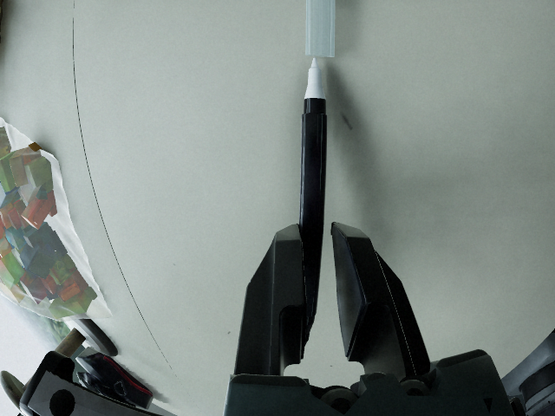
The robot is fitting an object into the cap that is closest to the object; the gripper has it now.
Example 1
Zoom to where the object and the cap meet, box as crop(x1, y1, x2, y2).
crop(280, 20, 380, 120)
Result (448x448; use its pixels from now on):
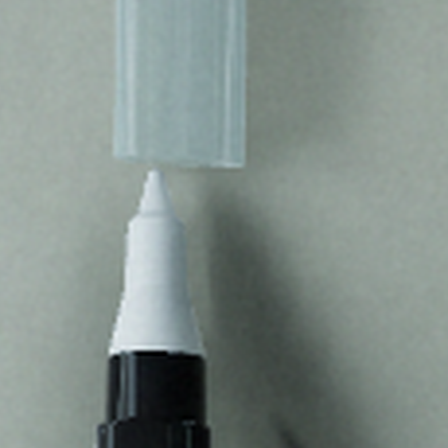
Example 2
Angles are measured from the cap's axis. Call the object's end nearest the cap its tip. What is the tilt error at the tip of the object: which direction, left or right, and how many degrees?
Left, 1.7°
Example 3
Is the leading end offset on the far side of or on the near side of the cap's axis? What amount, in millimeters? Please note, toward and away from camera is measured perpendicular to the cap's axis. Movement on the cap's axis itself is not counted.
Can't tell exactly from this view: probably between 1.0 mm to the near side and 22.0 mm to the far side. I'd look again from closer, or from another side.
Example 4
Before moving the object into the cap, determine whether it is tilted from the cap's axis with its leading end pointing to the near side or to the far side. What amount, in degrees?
16.8° to the far side
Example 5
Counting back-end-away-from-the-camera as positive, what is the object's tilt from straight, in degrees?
-16.8 degrees
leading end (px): (156, 168)
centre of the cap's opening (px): (180, 162)
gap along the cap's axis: 0.5 mm
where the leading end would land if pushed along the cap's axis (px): (156, 162)
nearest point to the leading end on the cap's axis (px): (180, 167)
